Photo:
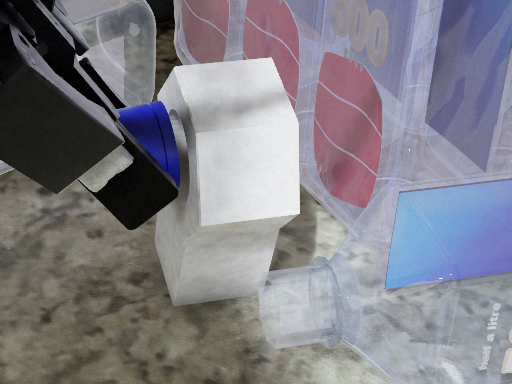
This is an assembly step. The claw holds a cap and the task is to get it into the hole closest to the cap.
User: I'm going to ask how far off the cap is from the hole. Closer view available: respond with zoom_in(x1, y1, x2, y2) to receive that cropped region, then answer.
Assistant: zoom_in(60, 50, 260, 250)
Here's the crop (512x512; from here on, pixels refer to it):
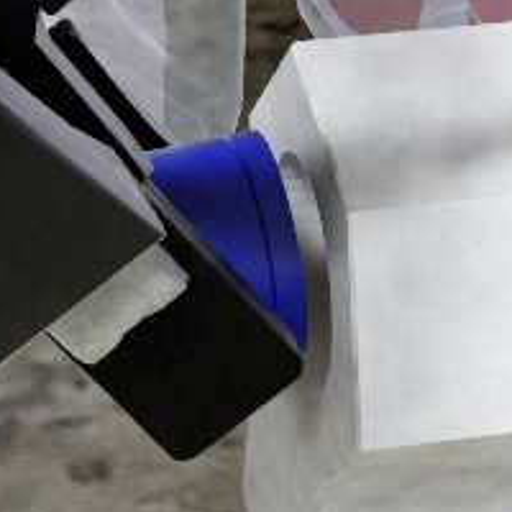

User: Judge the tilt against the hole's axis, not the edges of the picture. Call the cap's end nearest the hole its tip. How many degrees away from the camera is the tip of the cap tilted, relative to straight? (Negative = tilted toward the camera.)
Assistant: -2°

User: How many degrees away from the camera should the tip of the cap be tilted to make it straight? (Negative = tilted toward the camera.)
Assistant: 2°

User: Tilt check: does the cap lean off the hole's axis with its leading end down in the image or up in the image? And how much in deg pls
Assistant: up, 5 degrees

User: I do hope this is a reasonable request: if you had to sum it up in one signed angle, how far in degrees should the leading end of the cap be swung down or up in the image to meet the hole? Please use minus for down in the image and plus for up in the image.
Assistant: -5°
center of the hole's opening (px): (300, 274)
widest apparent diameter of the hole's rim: 247 px
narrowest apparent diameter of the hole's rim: 54 px
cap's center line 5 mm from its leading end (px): (240, 251)
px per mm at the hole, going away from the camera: 1.6
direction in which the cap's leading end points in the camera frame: [0.95, -0.20, 0.24]
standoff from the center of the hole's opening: 3.1 mm
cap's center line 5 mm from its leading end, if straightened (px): (240, 248)
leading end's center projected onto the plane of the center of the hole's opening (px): (298, 242)
